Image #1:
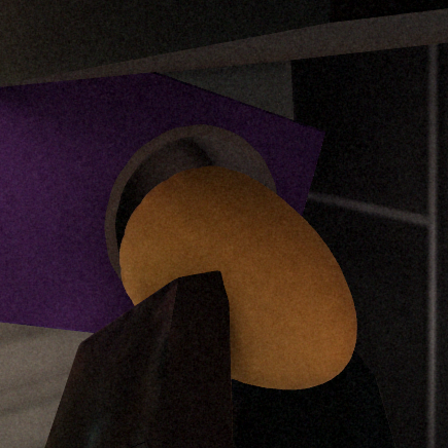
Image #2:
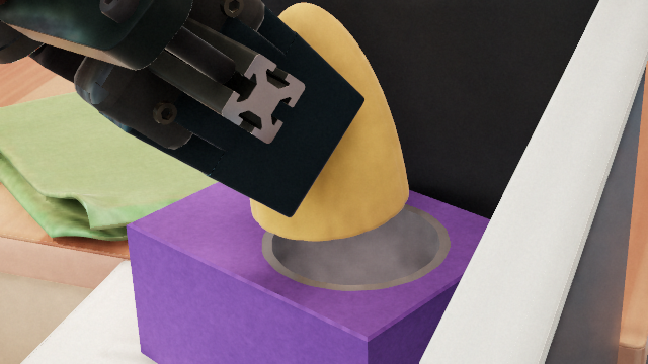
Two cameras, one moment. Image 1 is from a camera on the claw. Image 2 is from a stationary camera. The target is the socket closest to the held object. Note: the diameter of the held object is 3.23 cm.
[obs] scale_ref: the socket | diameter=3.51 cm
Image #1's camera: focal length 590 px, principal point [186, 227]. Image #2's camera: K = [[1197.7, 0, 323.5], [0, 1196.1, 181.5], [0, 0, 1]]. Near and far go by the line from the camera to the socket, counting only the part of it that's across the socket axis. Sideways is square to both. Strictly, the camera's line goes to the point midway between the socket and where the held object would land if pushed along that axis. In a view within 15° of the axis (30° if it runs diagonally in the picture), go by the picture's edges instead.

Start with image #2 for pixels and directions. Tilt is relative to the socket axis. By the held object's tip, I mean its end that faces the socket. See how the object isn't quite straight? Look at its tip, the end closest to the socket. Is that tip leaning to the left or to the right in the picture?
Right

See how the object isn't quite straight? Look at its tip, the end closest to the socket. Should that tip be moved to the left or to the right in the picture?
Left

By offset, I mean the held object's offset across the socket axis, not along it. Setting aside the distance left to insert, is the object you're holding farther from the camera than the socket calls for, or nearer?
Nearer

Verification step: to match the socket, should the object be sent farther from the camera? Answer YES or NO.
YES

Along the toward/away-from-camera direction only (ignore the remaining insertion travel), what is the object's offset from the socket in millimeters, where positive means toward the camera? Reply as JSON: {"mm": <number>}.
{"mm": 1.1}

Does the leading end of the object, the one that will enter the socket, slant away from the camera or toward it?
away

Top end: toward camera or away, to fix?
away

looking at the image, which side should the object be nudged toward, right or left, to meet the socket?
right
